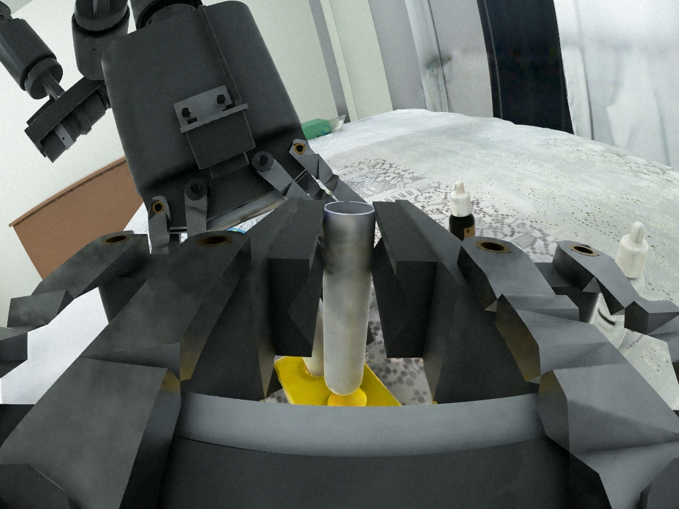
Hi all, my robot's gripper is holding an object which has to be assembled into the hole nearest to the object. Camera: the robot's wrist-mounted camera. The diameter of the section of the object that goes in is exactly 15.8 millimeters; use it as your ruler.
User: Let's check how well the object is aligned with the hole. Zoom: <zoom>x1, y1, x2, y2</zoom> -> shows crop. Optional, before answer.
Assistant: <zoom>210, 260, 420, 470</zoom>
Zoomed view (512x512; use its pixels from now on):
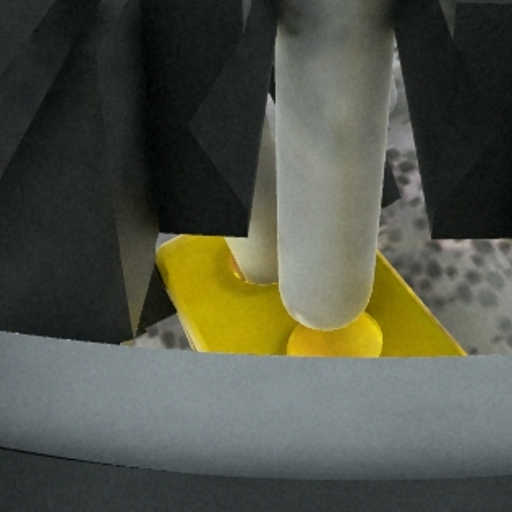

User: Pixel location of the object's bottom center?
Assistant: [324, 308]

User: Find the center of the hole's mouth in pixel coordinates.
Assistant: [334, 345]

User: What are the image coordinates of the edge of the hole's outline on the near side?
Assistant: [348, 380]

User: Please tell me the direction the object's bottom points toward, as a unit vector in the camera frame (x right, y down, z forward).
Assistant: [-0.02, 0.92, 0.39]

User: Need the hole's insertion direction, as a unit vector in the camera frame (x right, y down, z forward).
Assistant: [0.23, 0.83, 0.51]

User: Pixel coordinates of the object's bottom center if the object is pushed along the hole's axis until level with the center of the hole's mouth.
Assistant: [331, 323]

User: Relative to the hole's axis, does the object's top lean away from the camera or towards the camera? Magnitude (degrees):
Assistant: 4.3 degrees away

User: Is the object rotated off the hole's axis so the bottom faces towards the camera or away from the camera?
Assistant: Towards

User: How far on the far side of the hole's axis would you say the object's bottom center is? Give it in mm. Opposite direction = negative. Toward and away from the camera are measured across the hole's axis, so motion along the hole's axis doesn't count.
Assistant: +4.6
